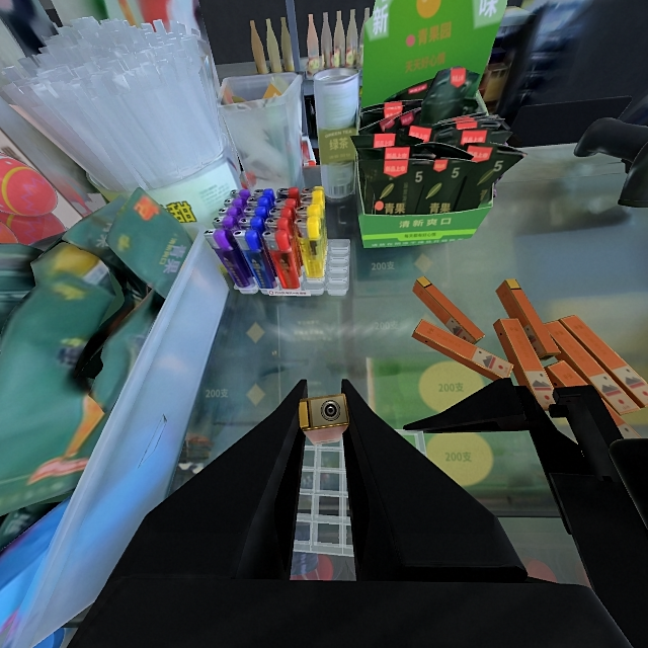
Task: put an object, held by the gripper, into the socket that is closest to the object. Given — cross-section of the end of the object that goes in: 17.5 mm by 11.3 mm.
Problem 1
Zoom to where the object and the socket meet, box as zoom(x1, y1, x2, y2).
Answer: zoom(270, 380, 380, 490)
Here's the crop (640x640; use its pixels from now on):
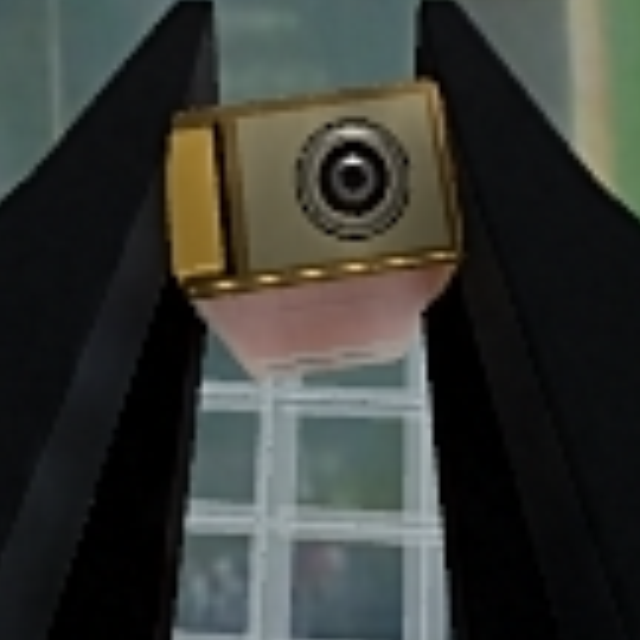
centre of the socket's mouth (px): [349, 335]
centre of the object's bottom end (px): [321, 315]
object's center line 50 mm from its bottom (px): [318, 254]
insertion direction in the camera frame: [0.07, 0.52, 0.85]
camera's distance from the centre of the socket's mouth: 18.9 cm

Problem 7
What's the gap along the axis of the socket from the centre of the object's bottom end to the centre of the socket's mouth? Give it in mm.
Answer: Unclear from nearly end-on: roughly 7 to 26 mm. A look from the side would settle it.
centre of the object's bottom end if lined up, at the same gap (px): [340, 318]
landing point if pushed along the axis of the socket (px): [332, 333]

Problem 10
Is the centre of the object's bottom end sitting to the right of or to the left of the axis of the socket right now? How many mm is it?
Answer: left, 2.1 mm

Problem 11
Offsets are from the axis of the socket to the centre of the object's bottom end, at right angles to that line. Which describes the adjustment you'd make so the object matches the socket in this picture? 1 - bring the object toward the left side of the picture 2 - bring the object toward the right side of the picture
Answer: 2

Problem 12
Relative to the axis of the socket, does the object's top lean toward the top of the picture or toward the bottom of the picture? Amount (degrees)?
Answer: down, 0.4°

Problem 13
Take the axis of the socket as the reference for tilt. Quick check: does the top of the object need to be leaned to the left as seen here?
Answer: Yes.

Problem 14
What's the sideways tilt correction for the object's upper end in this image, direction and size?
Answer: Left, 3.6°

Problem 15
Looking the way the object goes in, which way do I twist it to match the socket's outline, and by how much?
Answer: Clockwise, 9.2°

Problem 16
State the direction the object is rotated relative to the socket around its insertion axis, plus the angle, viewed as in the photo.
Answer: counterclockwise, 9.2°

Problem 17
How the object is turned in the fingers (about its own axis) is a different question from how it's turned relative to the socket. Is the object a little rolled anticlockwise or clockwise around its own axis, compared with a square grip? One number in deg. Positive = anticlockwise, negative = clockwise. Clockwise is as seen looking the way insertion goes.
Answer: 7.8

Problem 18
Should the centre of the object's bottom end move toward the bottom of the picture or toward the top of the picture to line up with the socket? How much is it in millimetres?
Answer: down, 0.2 mm
